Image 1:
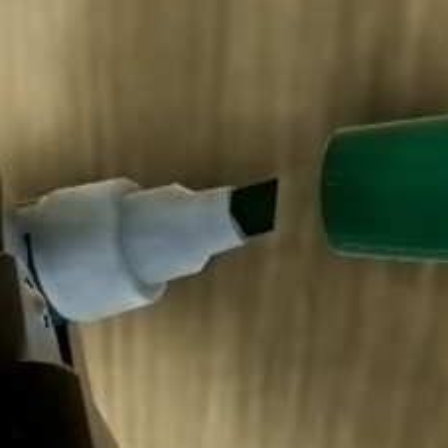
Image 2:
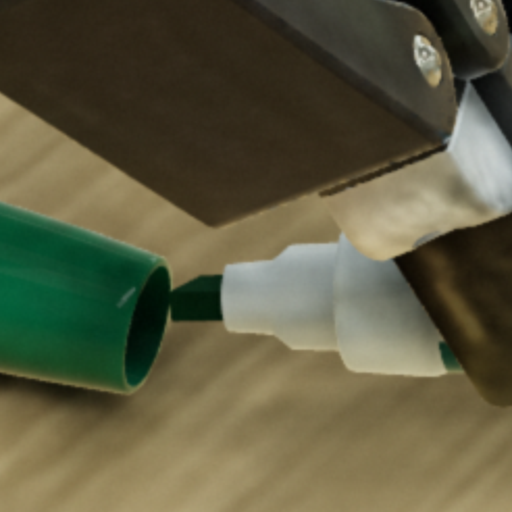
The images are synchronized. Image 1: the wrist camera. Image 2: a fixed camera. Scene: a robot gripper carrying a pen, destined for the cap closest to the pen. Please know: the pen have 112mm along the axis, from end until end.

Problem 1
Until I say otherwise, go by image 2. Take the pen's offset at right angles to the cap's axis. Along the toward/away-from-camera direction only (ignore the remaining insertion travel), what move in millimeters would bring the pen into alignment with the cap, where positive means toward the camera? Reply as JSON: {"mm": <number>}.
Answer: {"mm": -7.9}
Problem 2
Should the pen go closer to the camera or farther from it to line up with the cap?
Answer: Farther
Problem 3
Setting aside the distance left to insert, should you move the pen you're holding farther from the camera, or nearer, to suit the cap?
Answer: Farther
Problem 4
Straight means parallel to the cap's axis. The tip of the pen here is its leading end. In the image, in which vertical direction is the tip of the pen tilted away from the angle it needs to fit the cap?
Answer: Down
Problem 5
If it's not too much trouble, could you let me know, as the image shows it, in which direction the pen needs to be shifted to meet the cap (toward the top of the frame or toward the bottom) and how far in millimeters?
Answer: Toward the bottom of the frame, 3.2 mm
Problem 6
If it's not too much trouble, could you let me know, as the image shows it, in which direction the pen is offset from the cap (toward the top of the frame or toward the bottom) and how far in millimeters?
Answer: Toward the top of the frame, 3.2 mm
